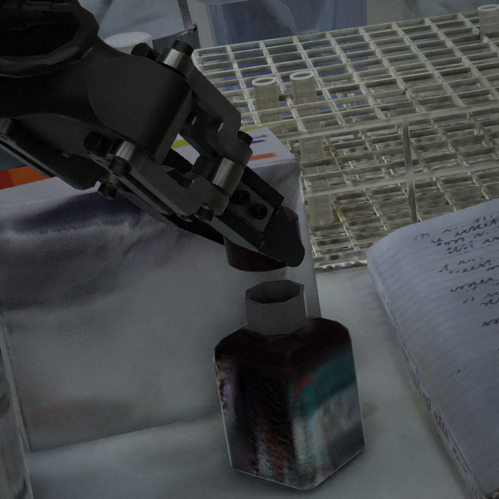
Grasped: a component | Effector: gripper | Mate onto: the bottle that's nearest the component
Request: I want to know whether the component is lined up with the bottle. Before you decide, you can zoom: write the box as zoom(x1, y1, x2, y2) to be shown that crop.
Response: zoom(190, 210, 330, 350)
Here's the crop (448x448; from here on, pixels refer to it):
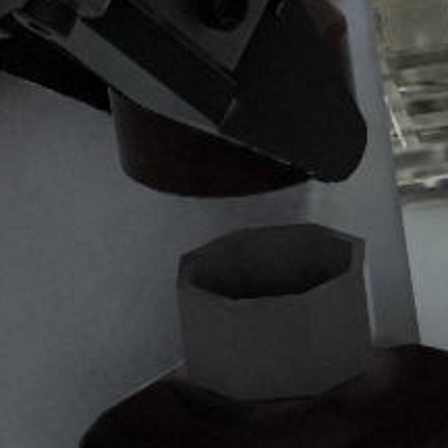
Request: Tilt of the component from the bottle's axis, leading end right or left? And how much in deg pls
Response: 0°
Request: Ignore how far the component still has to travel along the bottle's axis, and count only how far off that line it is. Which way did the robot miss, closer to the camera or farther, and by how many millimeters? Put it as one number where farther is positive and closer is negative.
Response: +4.8 mm
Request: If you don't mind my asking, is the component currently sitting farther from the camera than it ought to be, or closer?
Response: farther
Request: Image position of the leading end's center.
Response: [241, 151]
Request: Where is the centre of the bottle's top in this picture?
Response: [272, 263]
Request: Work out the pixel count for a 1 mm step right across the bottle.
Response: 9.0
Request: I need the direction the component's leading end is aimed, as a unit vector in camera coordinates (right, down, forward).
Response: [0.12, 0.92, 0.38]
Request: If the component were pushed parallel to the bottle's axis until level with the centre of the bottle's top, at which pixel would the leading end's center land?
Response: [253, 248]
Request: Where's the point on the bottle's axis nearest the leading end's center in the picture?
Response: [259, 165]
